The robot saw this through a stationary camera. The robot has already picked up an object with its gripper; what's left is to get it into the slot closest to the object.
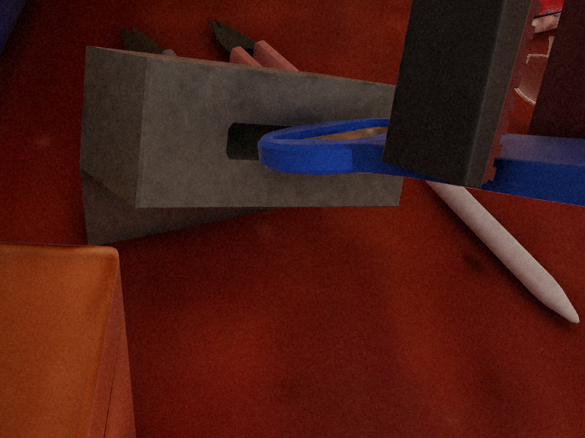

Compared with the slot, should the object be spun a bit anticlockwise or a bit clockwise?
clockwise

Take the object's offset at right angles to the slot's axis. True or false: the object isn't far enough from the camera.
True

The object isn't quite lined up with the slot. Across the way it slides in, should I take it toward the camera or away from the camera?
away

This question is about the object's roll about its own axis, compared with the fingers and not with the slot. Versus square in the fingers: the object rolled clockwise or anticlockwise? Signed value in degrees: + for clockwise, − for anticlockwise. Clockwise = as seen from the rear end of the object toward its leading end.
-17

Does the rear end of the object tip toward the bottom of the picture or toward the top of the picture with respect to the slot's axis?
up

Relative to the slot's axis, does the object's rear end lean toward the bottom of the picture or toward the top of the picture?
up
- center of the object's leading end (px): (299, 137)
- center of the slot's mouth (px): (306, 144)
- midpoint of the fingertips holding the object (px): (506, 172)
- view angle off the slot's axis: 34 degrees
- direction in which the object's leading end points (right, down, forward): [-0.55, -0.16, 0.82]
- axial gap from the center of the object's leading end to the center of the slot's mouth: 0.8 mm
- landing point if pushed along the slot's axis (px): (298, 136)
